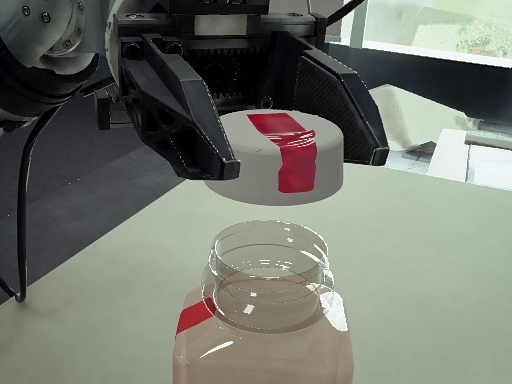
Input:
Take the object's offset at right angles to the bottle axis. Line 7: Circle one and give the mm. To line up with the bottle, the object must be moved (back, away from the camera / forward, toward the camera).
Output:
Forward, toward the camera, 1.7 mm
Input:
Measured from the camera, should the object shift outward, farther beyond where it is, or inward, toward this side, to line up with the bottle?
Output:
Inward
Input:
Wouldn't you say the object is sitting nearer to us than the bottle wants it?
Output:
No
